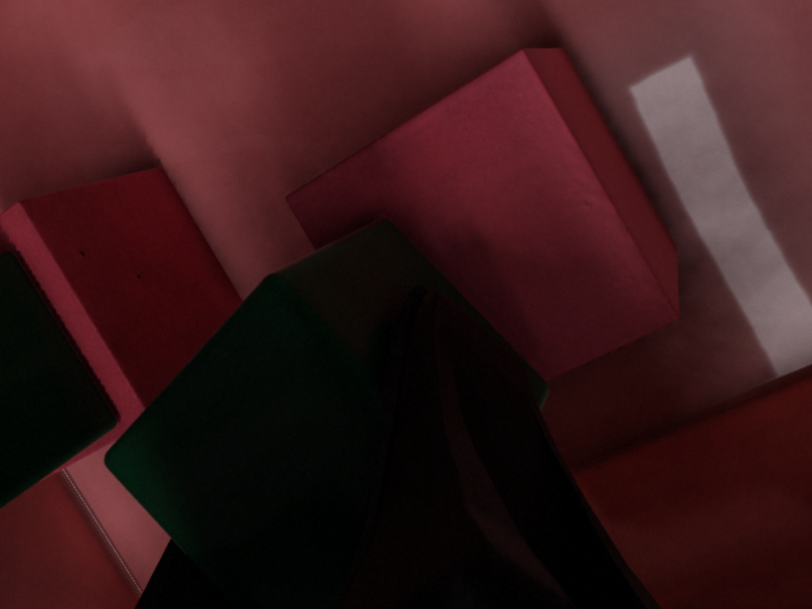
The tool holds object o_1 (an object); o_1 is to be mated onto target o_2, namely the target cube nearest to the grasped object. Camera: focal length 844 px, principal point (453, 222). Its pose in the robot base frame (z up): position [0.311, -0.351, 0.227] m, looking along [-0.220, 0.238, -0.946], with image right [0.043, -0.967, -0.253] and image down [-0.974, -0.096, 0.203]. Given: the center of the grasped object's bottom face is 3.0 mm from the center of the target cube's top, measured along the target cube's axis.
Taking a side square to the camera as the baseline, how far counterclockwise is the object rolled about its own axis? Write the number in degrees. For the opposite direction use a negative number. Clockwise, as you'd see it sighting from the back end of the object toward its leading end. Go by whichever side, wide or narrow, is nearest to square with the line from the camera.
-1.5

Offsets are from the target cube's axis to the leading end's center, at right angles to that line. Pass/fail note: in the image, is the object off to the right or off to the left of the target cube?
Off to the left

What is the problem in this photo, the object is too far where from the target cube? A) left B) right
A

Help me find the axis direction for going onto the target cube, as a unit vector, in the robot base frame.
[0.00, 0.00, -1.00]

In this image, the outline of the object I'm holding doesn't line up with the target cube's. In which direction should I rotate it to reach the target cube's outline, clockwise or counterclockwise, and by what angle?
Clockwise, 15.2°.

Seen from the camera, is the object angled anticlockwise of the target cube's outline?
Yes

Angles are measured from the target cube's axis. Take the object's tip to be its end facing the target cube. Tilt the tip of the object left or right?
Left

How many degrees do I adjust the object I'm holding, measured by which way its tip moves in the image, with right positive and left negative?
-1.7°

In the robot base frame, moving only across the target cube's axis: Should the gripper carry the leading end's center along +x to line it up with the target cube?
Yes

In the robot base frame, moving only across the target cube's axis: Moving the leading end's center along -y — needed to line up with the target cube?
Yes

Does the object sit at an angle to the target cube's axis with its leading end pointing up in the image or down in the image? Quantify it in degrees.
Down, 0.7°

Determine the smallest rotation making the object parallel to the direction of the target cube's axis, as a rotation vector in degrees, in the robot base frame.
[2, -1, 0]

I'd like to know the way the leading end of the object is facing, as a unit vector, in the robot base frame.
[-0.01, -0.03, -1.00]

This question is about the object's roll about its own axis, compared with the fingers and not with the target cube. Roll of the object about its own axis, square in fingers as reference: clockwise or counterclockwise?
Counterclockwise

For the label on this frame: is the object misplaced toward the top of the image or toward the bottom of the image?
Bottom

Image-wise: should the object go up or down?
Up
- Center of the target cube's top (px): (470, 256)
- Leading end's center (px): (392, 372)
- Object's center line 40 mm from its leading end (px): (307, 459)
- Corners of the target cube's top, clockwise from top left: (279, 197), (523, 45), (681, 321), (425, 441)
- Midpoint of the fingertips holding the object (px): (339, 413)
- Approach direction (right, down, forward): [0.25, -0.20, 0.95]
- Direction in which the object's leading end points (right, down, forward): [0.28, -0.19, 0.94]
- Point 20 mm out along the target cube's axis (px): (444, 283)
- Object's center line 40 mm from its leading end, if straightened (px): (313, 463)
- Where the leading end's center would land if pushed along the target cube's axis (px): (397, 367)
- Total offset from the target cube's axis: 30 mm
